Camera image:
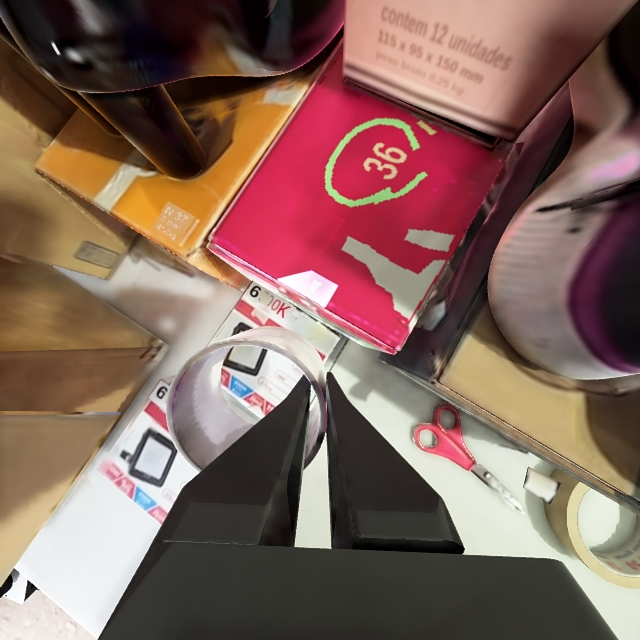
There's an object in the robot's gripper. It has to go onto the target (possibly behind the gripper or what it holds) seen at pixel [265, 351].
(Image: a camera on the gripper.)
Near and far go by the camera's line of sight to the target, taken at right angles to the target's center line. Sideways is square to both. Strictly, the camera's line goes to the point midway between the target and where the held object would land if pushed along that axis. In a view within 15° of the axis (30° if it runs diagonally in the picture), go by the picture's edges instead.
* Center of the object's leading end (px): (271,380)
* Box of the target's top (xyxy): [190, 277, 342, 433]
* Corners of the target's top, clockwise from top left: (252,277), (342,335), (279,433), (190,367)
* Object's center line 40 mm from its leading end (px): (248,413)
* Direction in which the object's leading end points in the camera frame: [0.02, -0.10, 0.99]
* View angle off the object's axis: 28°

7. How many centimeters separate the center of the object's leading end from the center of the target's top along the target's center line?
Can't tell exactly from this far: roughly 3.10 to 5.10 cm. A closer look would help.
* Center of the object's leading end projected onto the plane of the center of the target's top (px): (284,370)
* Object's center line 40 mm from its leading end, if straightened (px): (247,397)

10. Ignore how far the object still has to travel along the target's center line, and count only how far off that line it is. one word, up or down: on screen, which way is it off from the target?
down

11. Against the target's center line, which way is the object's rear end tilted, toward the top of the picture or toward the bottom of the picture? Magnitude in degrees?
Down, 12°

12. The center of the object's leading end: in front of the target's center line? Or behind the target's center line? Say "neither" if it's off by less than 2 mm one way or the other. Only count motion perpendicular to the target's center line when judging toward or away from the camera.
In front

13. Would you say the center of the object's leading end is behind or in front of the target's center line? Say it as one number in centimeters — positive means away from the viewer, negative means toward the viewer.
-1.09
